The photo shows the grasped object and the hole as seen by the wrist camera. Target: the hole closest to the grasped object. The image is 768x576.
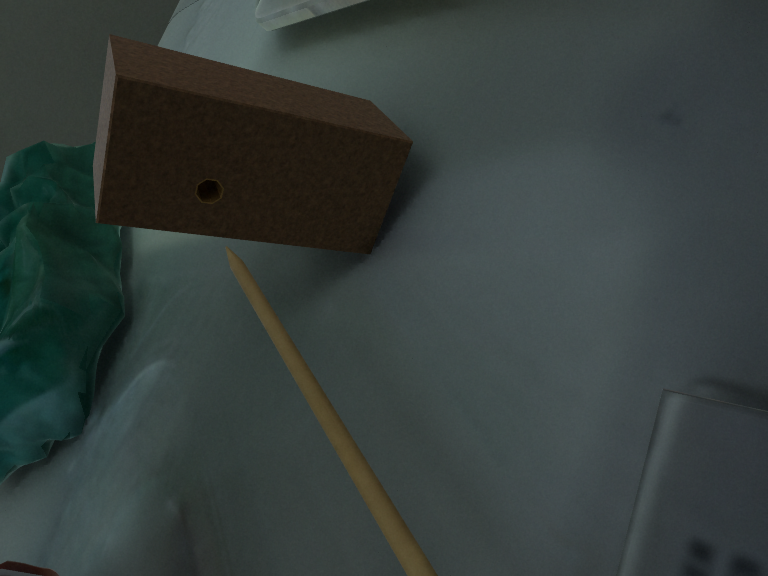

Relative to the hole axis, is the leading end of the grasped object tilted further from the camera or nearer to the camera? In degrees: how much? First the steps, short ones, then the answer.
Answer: Leading end at (226, 247)
50 mm back along its center line: (281, 339)
If it were straight, that would be at (263, 352)
The difference has a component of 5.2 px nearer to the camera
At about 3.01 px/mm, that's 5.2 / 3.01 = 1.7 mm
Its back end leans asin(1.7 / 50) = 2° that way, so its leading end points further from the camera
Answer: 2° further
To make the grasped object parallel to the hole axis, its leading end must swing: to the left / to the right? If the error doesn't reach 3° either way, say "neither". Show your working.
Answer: Leading end at (226, 247)
50 mm back along its center line: (281, 339)
If it were straight, that would be at (263, 352)
The difference has a component of 21.0 px to the right
At about 4.16 px/mm, that's 21.0 / 4.16 = 5.0 mm
Its back end leans asin(5.0 / 50) = 6° that way, so its leading end points to the left
Answer: right
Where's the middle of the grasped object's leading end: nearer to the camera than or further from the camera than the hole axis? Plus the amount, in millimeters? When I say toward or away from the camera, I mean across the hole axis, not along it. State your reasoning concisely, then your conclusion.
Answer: Leading end at (226, 247), hole at (209, 191)
Gap along the axis ≈ 30.6 mm
Pushed straight in, it lands at (210, 201)
Its miss has a component of 9.4 px further from the camera
Scale that way ≈ 2.66 px/mm
Offset = 9.4 / 2.66 = 3.5 mm
Answer: 3.5 mm further
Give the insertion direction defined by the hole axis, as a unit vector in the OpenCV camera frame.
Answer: [-0.37, -0.56, 0.74]
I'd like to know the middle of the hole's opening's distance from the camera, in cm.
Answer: 21.9 cm
